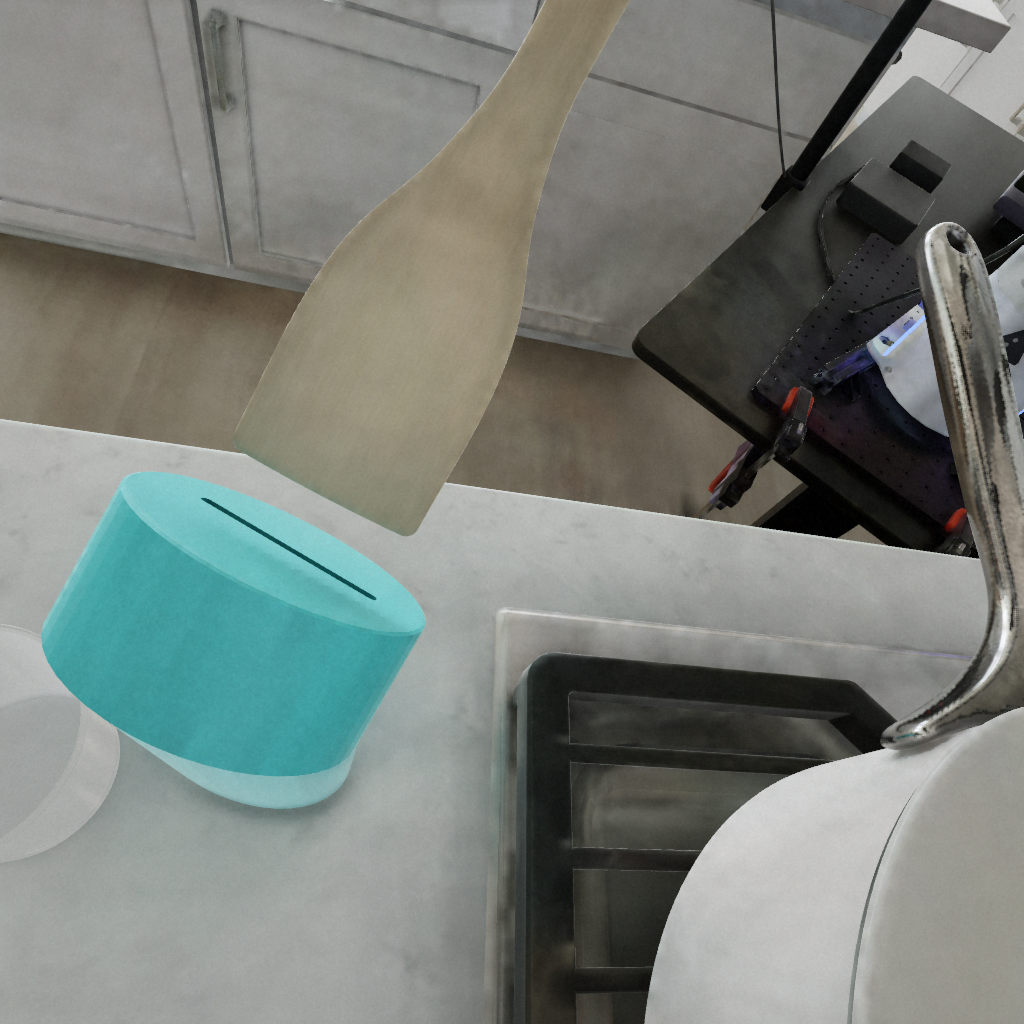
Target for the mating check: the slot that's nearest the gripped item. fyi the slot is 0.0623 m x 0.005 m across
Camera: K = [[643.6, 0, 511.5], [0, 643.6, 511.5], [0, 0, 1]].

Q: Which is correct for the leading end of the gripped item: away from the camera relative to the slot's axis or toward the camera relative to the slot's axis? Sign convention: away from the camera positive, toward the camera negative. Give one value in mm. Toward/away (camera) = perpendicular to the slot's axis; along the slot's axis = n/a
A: -4.8
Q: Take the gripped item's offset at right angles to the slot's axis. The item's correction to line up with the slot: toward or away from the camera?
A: Away
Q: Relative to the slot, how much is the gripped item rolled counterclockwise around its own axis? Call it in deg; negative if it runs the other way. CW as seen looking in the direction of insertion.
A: 10
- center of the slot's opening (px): (288, 548)
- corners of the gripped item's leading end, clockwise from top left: (235, 451), (238, 451), (401, 537), (401, 538)
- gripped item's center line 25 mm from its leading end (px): (360, 422)
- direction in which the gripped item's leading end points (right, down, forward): [-0.49, 0.87, 0.04]
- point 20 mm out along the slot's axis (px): (320, 492)
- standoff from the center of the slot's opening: 19.8 mm
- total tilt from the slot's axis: 1 degree
